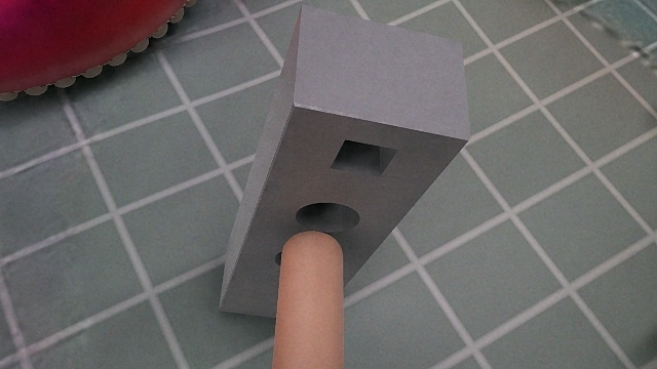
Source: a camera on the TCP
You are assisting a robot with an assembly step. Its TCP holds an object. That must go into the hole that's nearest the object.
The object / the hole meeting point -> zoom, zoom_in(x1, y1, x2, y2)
zoom_in(190, 99, 460, 369)
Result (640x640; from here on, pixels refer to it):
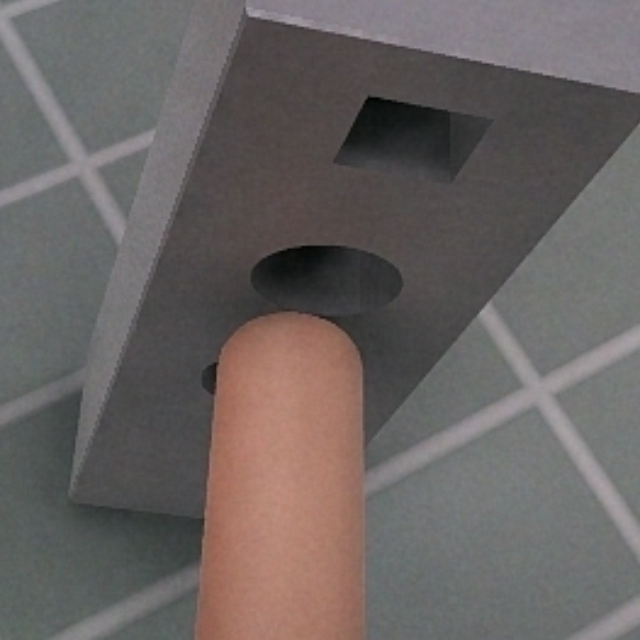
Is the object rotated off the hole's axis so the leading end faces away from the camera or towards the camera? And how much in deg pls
away, 17.2°
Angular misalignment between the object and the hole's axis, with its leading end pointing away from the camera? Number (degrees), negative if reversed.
+17.2
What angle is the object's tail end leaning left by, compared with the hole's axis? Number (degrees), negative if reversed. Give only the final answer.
-1.1
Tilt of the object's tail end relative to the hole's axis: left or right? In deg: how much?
right, 1.1°
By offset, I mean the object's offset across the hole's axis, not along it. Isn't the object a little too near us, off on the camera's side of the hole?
No
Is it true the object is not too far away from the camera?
No
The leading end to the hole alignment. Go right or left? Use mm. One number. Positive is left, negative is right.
-3.5
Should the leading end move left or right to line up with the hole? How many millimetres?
right, 3.5 mm
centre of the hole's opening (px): (326, 281)
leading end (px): (291, 346)
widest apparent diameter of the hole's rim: 153 px
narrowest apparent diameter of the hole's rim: 70 px
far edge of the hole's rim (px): (324, 315)
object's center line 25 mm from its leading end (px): (283, 538)
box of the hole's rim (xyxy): [250, 244, 403, 315]
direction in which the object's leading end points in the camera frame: [0.01, -0.67, 0.74]
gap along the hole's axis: 4.1 mm
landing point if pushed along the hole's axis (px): (293, 312)
